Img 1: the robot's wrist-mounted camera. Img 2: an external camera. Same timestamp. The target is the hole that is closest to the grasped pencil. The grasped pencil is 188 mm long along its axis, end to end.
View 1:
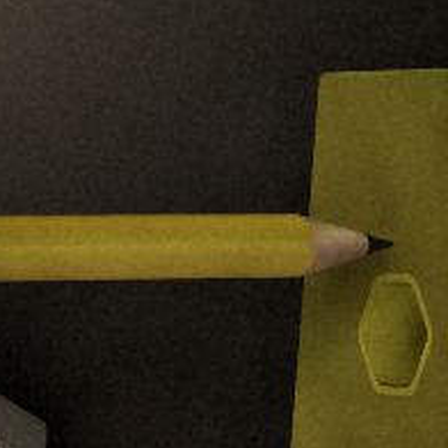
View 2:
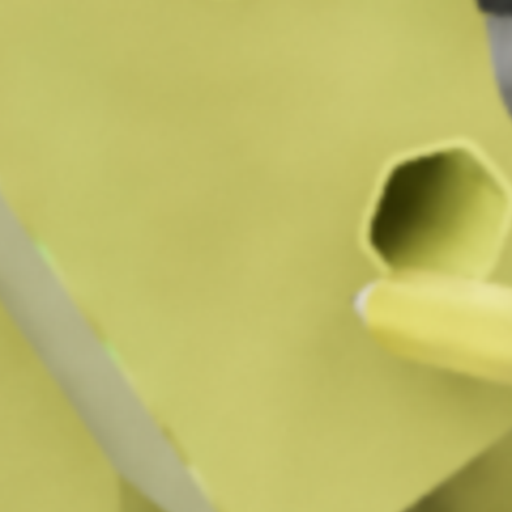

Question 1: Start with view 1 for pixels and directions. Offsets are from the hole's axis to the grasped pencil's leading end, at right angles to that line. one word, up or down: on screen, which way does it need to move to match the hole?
down
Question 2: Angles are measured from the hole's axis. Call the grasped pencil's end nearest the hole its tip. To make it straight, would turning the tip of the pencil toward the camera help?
Yes
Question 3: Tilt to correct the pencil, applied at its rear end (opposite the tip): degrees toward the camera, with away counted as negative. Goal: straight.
-10°
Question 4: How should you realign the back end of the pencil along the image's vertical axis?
Tilt it up
